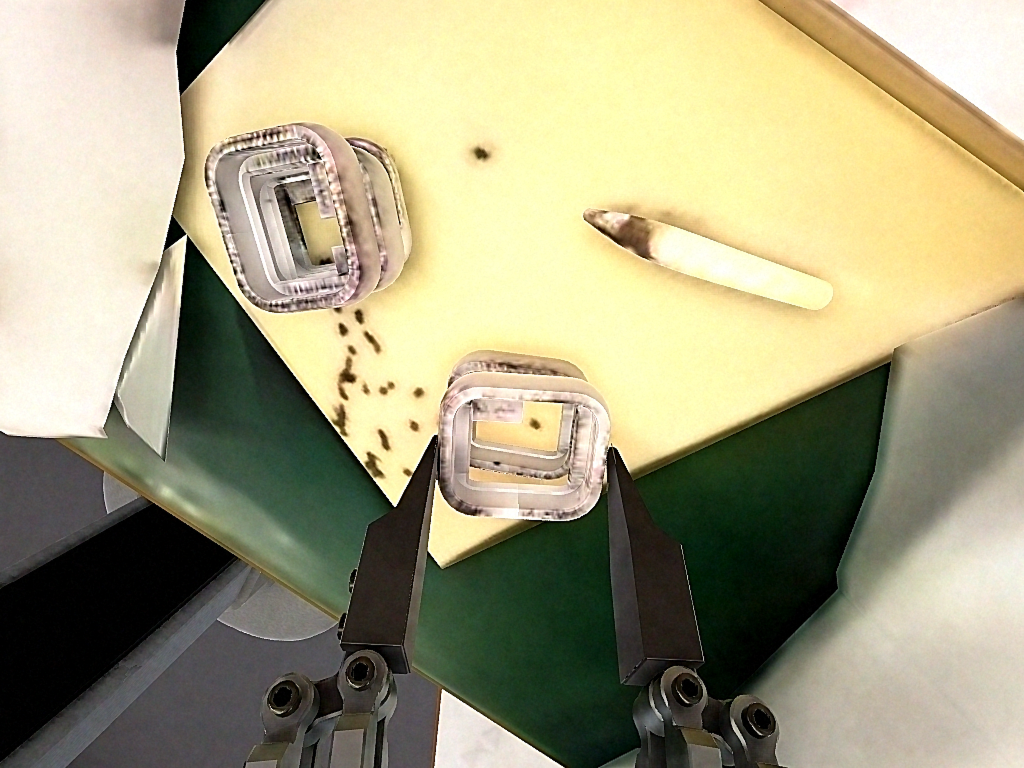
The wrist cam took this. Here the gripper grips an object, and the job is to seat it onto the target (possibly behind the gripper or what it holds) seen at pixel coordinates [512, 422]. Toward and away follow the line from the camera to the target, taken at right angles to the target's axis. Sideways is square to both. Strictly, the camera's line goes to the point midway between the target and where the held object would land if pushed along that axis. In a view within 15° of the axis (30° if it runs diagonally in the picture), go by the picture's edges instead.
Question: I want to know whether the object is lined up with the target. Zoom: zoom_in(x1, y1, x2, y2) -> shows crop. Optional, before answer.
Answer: zoom_in(350, 290, 660, 600)
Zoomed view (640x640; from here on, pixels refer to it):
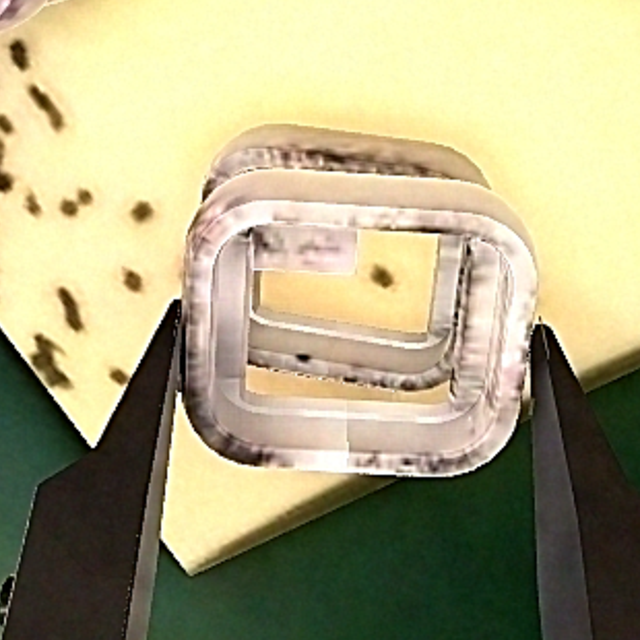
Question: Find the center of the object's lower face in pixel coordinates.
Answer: [354, 309]
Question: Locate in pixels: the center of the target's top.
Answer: [335, 273]
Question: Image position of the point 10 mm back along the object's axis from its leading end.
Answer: [357, 339]
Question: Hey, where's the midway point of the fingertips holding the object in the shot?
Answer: [355, 313]
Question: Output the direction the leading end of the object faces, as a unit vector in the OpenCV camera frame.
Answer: [-0.02, -0.31, 0.95]
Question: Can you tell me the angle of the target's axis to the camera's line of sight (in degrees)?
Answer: 27 degrees
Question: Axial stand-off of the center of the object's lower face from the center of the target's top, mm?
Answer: 18 mm
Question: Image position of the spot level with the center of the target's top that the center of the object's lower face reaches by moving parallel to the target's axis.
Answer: [374, 262]
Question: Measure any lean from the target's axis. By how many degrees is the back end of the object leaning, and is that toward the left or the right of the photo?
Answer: 11°, toward the right.
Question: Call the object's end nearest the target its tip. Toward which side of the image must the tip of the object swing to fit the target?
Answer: Right
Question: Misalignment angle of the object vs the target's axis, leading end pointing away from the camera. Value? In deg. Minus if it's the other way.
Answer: 7
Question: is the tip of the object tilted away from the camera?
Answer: yes
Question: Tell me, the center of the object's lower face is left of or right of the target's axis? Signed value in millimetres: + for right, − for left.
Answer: 5
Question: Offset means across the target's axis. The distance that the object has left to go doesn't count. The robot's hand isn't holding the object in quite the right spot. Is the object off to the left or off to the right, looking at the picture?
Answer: It's off to the right.
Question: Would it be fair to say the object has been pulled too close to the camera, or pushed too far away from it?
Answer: pulled
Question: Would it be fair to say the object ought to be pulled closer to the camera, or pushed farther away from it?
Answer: pushed
